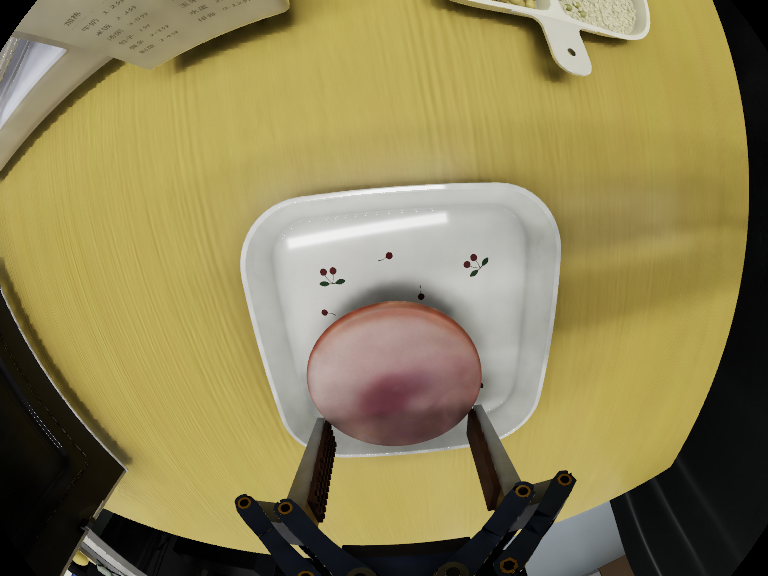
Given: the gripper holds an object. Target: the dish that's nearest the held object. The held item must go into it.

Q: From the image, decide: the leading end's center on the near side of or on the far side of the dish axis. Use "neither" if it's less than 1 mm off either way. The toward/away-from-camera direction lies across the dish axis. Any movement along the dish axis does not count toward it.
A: far side

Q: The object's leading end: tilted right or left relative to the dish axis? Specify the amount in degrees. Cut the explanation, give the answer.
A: 1° right

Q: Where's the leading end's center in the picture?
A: [395, 382]

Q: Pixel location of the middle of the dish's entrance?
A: [410, 350]

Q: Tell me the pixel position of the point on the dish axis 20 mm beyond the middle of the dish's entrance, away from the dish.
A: [415, 373]

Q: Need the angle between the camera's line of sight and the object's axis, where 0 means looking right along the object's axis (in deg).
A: 36

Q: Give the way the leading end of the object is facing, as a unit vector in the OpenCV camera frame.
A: [0.00, -0.32, 0.95]

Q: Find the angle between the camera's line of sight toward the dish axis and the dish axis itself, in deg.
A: 31

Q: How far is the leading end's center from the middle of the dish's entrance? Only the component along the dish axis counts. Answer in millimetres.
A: 5 mm

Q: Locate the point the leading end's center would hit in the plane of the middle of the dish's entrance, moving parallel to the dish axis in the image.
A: [395, 376]

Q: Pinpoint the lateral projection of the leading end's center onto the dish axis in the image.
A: [411, 356]
